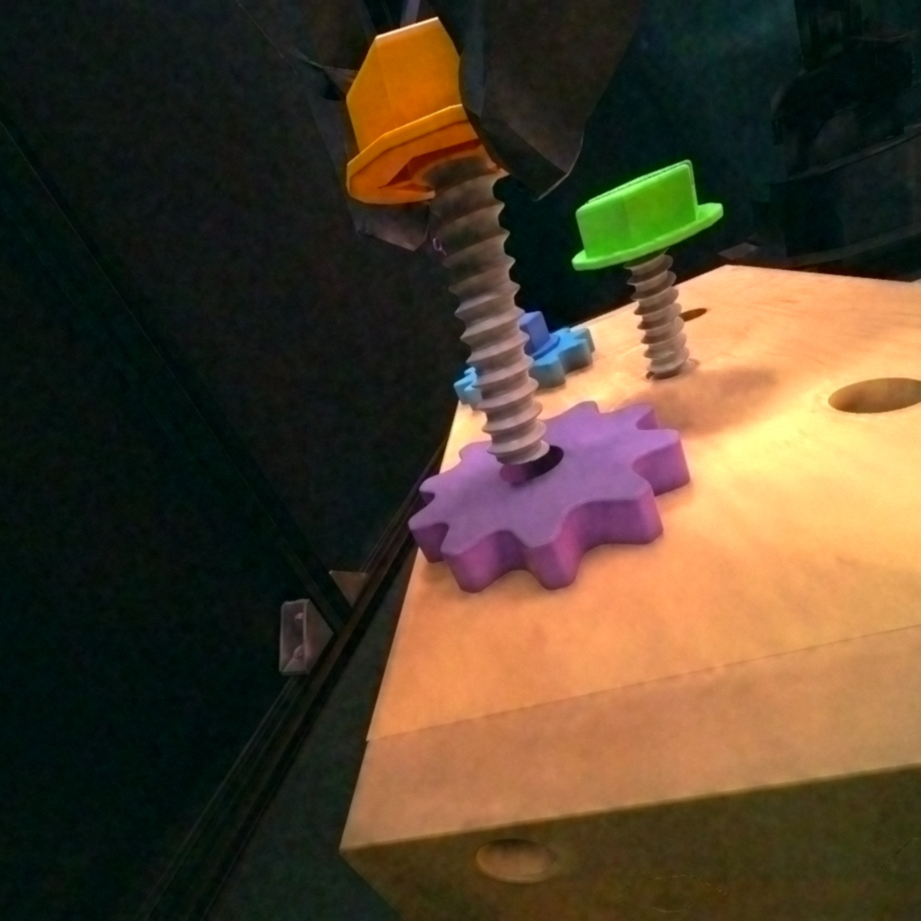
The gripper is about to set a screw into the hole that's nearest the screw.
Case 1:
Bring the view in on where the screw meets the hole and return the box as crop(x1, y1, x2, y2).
crop(310, 220, 710, 620)
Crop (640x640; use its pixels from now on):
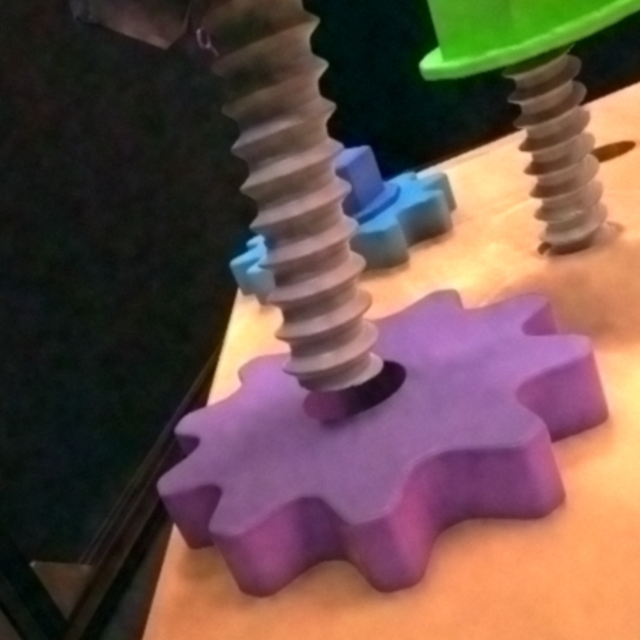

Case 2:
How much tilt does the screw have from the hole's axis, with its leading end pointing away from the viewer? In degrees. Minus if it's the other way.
-4

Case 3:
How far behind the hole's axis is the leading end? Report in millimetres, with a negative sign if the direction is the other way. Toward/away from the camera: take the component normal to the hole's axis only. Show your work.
Leading end at (337,374), hole at (352,388)
Gap along the axis ≈ 4.9 mm
Pushed straight in, it lands at (351,410)
Its miss has a component of 20.3 px toward the viewer
Scale that way ≈ 3.65 px/mm
Offset = 20.3 / 3.65 = 5.6 mm
Answer: -5.6
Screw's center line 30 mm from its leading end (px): (278,100)
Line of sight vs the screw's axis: 71 degrees
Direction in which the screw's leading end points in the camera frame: [0.24, 0.92, 0.31]
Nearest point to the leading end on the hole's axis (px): (338,353)
